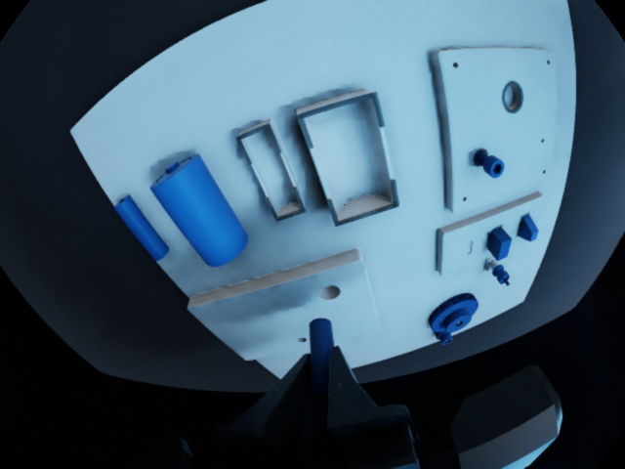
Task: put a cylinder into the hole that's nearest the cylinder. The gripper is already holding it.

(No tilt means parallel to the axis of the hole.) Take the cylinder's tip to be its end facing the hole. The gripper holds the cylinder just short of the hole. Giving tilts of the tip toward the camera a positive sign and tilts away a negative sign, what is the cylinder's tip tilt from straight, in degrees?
-5°
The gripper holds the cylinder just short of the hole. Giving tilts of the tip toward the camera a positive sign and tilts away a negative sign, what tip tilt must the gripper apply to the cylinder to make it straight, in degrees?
+5°
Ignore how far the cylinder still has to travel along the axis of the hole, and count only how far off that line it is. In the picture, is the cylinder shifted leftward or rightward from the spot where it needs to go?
It's shifted leftward.
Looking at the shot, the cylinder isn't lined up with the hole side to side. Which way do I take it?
Right
